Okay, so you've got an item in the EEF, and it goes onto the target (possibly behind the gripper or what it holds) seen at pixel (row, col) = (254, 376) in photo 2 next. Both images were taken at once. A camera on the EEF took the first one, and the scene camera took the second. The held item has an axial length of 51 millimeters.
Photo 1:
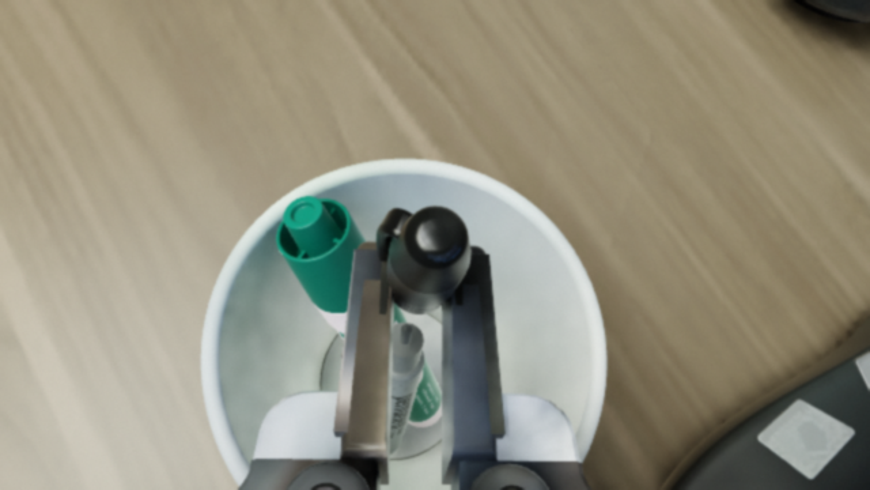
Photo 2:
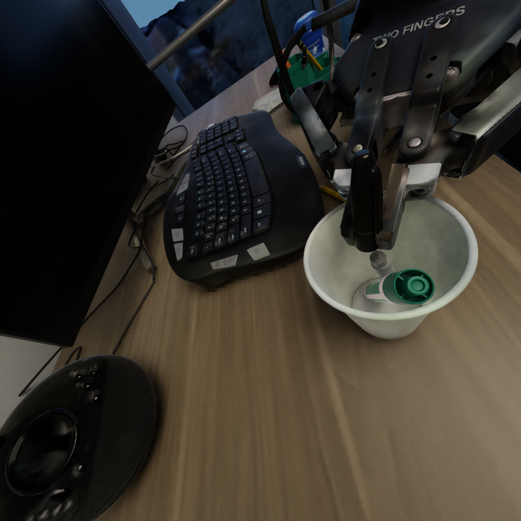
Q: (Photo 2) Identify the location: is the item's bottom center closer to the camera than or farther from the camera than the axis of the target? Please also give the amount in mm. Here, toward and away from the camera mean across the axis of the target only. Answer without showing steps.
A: 5 mm closer
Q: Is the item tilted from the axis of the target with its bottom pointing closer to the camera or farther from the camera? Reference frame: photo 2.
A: Closer
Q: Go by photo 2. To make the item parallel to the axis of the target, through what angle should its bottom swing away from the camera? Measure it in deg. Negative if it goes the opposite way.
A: +6
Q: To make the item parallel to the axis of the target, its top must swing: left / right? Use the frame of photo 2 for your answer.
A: Left
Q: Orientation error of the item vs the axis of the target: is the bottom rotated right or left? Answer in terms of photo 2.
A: Left
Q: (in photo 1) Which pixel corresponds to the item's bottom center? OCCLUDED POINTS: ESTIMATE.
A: (419, 283)
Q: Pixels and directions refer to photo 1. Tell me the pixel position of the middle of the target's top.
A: (406, 328)
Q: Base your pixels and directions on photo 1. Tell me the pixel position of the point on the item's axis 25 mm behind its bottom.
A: (425, 265)
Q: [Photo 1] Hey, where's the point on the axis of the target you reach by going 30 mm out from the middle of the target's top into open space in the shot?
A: (414, 302)
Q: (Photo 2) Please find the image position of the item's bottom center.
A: (367, 243)
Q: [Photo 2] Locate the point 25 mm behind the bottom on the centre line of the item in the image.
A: (365, 206)
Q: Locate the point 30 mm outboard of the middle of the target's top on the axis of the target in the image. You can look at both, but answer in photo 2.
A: (371, 222)
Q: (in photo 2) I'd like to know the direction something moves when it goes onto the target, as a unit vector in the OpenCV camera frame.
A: [0.46, 0.50, 0.73]
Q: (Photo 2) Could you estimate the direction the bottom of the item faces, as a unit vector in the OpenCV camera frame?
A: [0.38, 0.60, 0.70]
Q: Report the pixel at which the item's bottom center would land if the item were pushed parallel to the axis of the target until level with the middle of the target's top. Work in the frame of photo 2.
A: (371, 262)
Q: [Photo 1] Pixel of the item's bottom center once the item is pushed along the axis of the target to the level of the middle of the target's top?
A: (413, 303)
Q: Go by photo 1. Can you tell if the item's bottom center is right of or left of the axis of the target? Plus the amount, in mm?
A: 1 mm right
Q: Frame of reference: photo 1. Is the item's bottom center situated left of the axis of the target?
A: No
